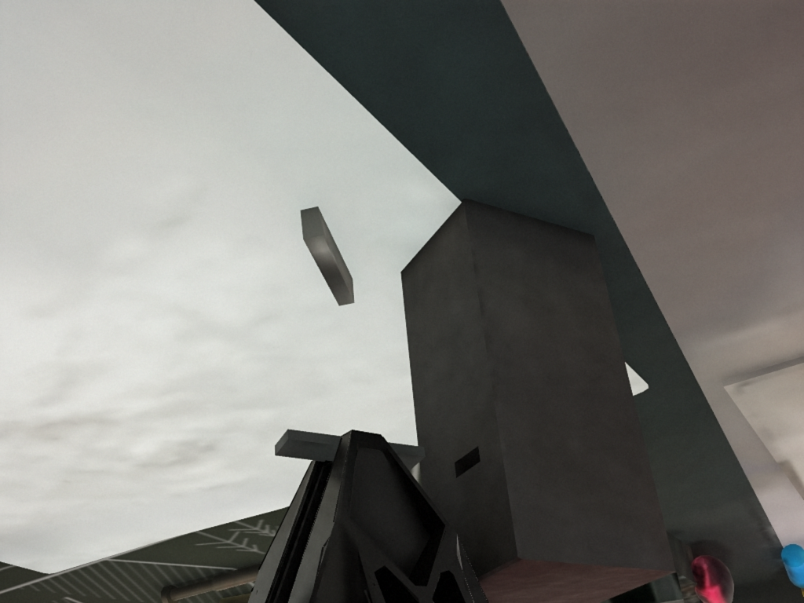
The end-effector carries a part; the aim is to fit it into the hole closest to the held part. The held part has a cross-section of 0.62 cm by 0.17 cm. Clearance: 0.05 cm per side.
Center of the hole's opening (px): (467, 462)
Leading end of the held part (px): (416, 459)
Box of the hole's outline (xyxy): [454, 445, 480, 478]
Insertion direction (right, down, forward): [0.88, 0.19, 0.44]
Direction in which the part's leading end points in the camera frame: [0.87, 0.18, 0.46]
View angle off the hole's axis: 58°
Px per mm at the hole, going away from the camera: 3.4
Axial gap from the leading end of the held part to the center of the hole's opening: 0.006 m
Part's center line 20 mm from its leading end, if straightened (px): (300, 444)
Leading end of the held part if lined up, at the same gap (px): (435, 458)
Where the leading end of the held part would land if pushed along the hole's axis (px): (447, 463)
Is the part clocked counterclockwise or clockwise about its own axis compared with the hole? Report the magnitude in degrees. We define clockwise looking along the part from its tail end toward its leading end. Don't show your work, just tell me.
Counterclockwise, 2°
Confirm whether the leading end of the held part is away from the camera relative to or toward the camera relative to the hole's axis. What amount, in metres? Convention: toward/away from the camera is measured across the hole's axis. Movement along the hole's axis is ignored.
Away, 0.006 m
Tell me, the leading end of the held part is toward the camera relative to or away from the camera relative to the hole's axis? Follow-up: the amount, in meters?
Away, 0.006 m
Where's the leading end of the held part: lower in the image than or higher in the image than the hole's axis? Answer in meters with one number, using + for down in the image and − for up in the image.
0.001
